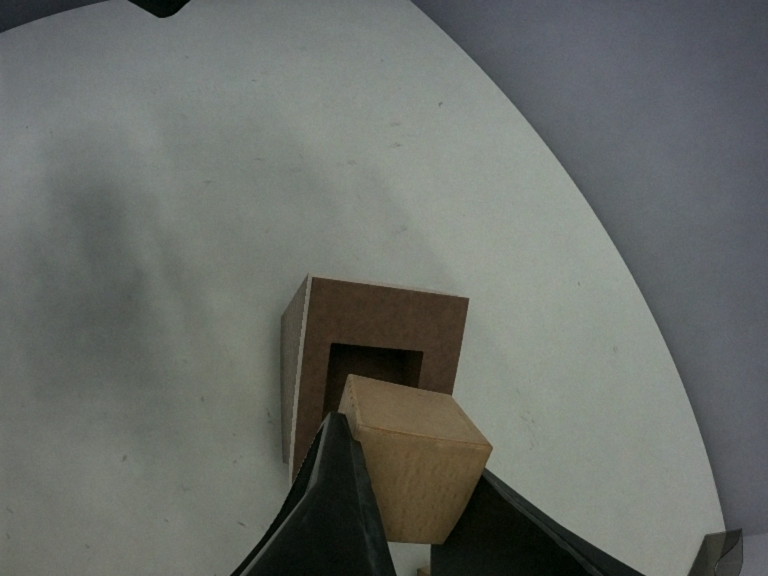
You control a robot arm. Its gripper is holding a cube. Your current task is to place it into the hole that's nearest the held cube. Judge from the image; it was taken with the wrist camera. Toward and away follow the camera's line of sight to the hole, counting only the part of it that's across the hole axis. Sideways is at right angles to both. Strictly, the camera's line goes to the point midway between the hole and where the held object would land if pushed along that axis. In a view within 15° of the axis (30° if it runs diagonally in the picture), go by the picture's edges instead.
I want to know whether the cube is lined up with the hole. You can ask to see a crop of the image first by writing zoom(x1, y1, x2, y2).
zoom(240, 270, 500, 530)
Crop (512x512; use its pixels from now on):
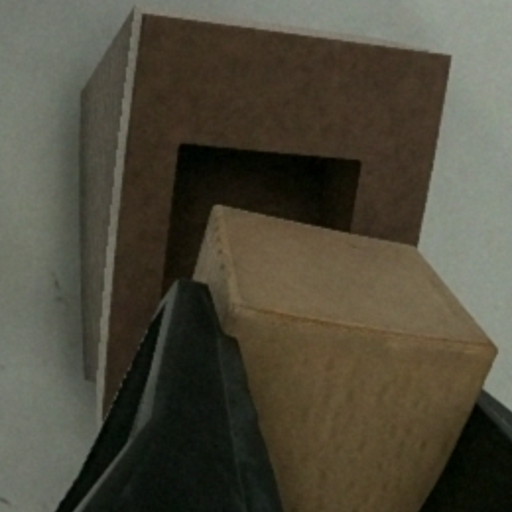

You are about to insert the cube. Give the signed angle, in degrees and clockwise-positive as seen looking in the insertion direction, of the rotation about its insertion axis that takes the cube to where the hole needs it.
-7°

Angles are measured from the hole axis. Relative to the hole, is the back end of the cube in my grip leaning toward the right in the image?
No

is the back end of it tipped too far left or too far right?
left

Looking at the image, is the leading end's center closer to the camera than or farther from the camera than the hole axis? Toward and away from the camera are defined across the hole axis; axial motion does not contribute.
farther

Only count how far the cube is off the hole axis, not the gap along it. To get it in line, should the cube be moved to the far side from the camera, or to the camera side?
To the camera side, 2.9 mm.

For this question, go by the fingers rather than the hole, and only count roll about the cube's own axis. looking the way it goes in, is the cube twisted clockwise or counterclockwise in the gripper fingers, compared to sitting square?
counterclockwise

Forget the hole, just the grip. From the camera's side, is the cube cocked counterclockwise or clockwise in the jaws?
counterclockwise

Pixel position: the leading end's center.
[288, 317]

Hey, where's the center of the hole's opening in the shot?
[260, 240]

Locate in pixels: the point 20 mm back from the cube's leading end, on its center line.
[314, 394]

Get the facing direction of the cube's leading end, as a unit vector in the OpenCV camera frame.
[-0.15, -0.12, 0.98]

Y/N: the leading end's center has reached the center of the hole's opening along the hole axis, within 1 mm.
no

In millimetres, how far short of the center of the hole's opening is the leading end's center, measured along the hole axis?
22.9 mm

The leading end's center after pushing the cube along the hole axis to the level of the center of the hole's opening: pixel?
[256, 259]
